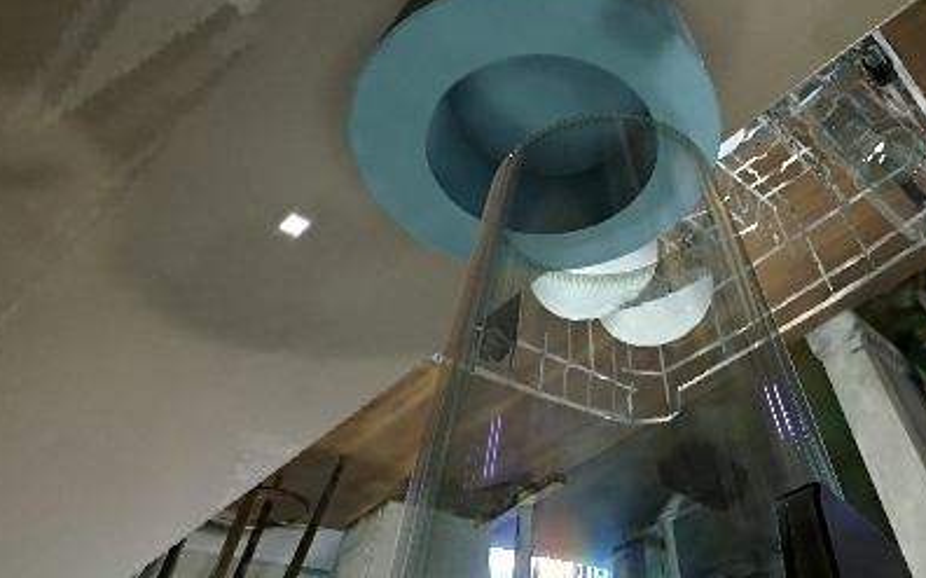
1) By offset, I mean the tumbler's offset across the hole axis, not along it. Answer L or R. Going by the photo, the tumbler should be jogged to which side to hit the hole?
L
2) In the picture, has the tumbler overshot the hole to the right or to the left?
It has overshot to the right.
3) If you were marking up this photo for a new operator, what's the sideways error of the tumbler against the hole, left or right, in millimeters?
Right, 18.0 mm
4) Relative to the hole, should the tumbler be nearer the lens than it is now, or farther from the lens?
Nearer
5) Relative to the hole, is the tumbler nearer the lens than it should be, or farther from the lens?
Farther
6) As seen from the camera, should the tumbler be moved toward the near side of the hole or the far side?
near
